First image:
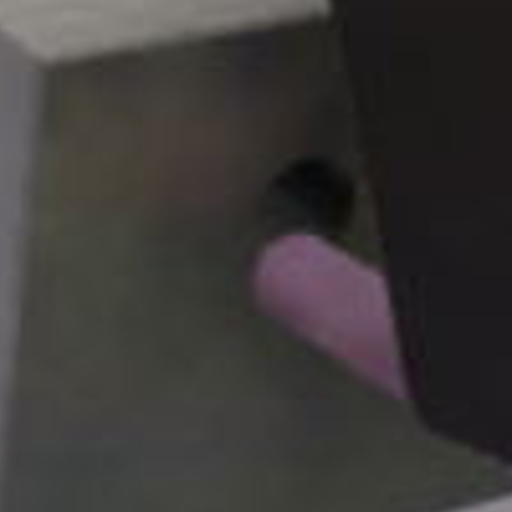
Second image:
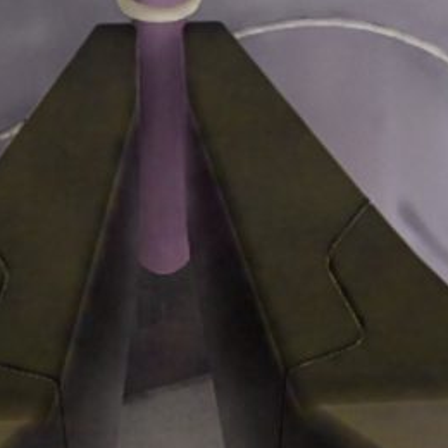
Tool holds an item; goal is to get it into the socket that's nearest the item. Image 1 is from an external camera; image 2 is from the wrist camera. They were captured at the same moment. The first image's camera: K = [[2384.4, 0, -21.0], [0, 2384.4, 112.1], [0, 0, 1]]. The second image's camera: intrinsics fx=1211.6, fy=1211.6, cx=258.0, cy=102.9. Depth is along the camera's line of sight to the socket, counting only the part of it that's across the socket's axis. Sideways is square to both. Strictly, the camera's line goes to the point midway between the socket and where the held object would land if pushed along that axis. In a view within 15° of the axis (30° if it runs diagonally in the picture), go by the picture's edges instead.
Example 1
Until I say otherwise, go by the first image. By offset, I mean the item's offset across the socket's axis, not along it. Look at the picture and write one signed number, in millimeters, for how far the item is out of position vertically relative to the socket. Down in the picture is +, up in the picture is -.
+3.6 mm
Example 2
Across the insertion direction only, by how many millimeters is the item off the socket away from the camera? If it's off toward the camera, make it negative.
-3.1 mm
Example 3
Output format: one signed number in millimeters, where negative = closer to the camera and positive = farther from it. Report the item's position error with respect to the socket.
-3.1
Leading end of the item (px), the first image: (281, 268)
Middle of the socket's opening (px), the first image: (302, 214)
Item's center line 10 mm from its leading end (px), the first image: (383, 331)
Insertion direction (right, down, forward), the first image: [-0.48, -0.43, 0.76]
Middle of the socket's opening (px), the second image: (127, 309)
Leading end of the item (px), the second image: (163, 262)
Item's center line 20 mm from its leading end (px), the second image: (160, 106)
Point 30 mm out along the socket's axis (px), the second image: (114, 53)
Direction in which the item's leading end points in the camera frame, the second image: [-0.02, 0.86, 0.51]
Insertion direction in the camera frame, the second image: [0.00, 0.91, 0.41]
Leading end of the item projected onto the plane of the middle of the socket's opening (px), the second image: (165, 296)
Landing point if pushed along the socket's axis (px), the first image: (242, 236)
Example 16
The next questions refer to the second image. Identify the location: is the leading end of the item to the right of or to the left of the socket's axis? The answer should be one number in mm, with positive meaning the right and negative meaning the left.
4.2
